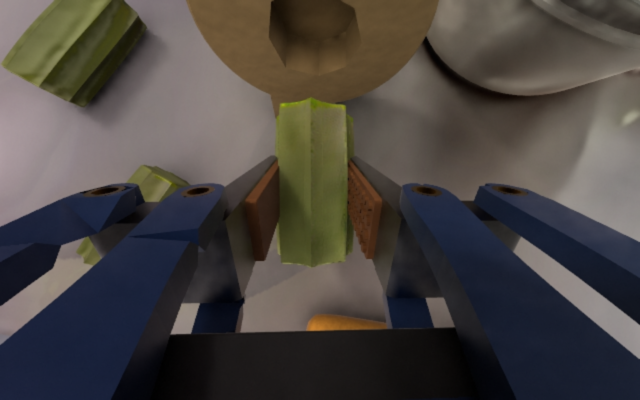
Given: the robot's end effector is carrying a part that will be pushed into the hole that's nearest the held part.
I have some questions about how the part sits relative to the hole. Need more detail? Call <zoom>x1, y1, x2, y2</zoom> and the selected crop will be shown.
<zoom>70, 0, 420, 350</zoom>
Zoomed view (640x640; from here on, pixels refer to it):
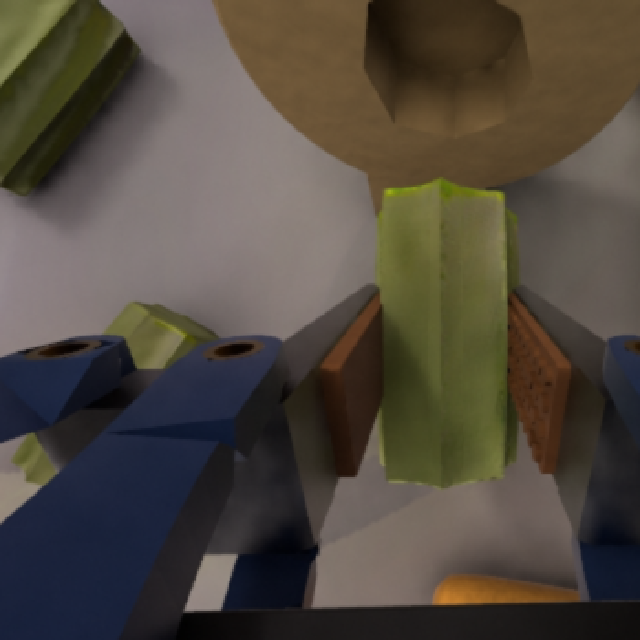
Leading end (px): (444, 211)
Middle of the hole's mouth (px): (445, 75)
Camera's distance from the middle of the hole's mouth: 11.3 cm
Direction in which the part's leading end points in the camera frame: [0.00, -1.00, -0.02]
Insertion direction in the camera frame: [0.01, -1.00, 0.09]
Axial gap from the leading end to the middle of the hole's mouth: 28.8 mm
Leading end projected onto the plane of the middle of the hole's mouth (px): (446, 113)
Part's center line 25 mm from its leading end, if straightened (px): (443, 300)
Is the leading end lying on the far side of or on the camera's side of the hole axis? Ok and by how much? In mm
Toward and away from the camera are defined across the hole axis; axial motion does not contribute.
11.7 mm to the far side
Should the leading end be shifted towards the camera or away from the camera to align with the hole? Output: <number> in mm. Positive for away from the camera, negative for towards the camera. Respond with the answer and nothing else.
-11.7
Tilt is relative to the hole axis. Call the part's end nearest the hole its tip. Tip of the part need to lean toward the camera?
No
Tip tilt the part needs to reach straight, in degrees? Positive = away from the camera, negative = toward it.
+6°
